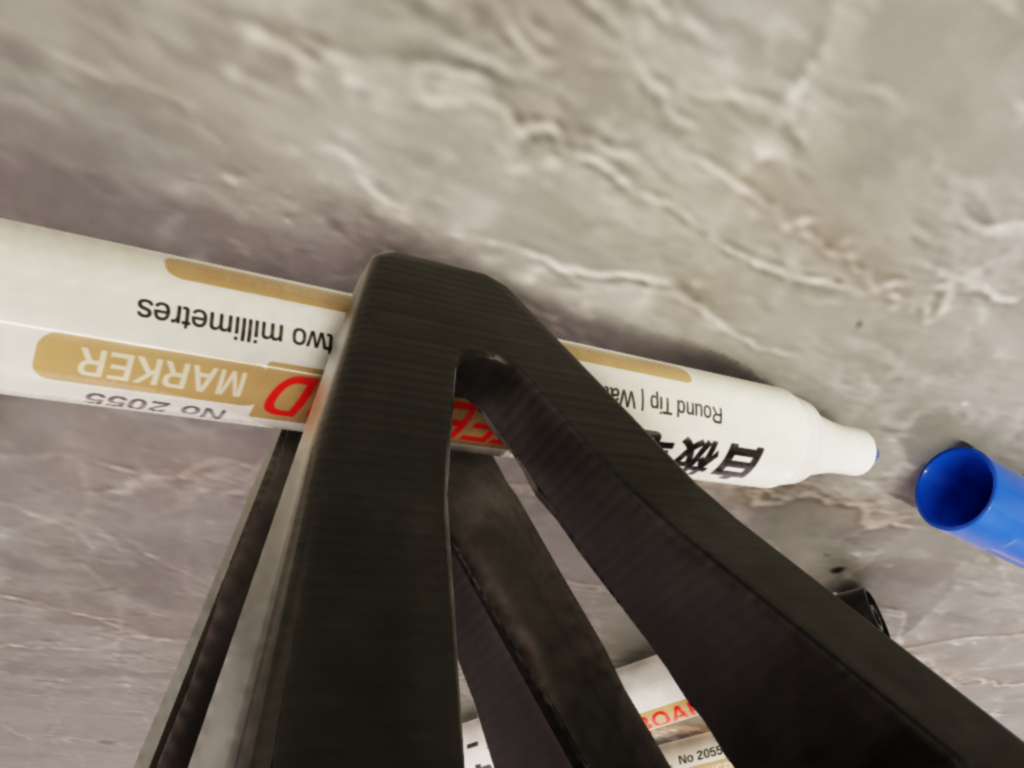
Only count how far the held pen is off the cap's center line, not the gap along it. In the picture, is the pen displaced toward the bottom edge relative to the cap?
Yes
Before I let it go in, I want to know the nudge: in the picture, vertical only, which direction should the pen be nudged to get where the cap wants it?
Up
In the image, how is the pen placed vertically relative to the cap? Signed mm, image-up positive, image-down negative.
-1.0 mm
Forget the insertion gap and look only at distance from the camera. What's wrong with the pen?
Too close to the camera.
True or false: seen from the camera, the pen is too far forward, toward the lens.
True
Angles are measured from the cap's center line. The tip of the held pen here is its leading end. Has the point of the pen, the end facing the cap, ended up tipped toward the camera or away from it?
Away from it
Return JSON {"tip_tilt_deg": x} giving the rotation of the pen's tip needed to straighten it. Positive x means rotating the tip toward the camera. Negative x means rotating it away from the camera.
{"tip_tilt_deg": 8.3}
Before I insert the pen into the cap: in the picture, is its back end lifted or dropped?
Dropped
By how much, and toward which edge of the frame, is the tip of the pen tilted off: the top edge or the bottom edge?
10.6° toward the top edge
